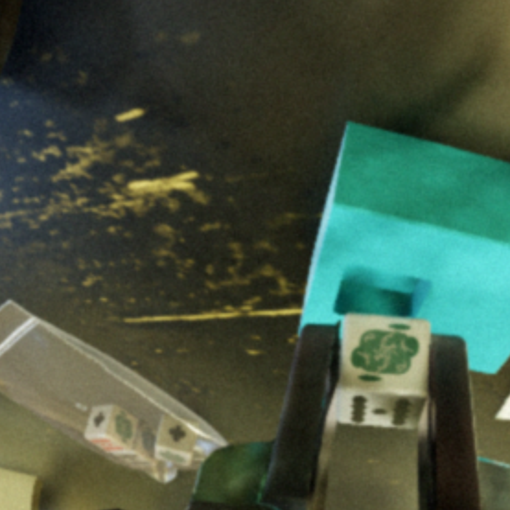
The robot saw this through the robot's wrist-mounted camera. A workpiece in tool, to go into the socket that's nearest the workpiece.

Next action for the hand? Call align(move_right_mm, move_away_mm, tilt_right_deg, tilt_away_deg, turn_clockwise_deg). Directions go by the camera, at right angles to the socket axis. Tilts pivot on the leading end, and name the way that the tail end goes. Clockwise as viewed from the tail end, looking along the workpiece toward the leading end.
align(-1.5, 3.1, -1, -3, 9)
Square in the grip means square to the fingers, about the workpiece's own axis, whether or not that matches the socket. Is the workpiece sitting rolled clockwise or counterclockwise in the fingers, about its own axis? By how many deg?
1° clockwise
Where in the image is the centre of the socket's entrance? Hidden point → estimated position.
x=380, y=297
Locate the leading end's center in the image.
x=385, y=334
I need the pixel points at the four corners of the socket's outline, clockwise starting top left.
x=347, y=262, x=435, y=281, x=410, y=328, x=330, y=313
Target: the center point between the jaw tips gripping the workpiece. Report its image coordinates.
x=382, y=360
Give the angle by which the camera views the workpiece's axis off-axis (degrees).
60
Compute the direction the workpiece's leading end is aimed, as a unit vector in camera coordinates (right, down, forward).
[0.04, -0.84, 0.55]
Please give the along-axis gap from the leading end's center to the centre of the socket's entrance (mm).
11
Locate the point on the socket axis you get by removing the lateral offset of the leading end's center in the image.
x=376, y=342
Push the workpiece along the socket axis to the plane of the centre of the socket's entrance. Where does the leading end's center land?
x=388, y=289
